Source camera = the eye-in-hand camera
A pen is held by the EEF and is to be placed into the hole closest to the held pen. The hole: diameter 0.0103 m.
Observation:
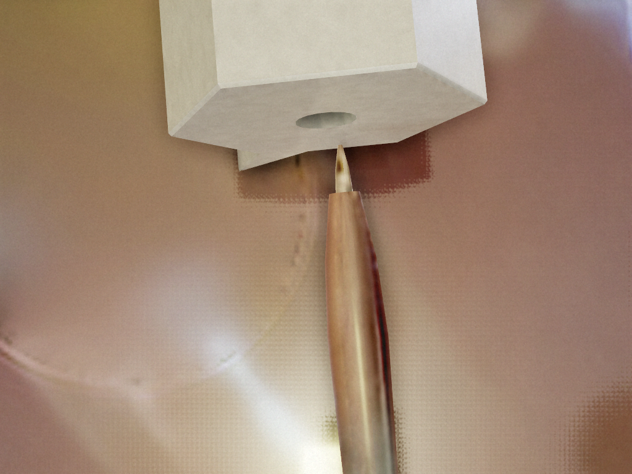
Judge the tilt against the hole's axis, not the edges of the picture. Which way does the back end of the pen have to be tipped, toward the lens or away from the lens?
Toward the lens

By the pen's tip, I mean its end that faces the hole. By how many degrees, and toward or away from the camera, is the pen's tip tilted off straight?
4.5 degrees, toward the camera.

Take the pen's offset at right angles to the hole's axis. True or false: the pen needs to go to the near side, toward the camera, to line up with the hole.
True

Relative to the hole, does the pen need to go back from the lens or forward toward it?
Forward toward the lens, 6.4 mm.

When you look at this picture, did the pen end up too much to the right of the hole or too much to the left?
right

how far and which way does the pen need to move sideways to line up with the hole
2.0 mm left

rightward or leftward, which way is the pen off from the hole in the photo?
rightward
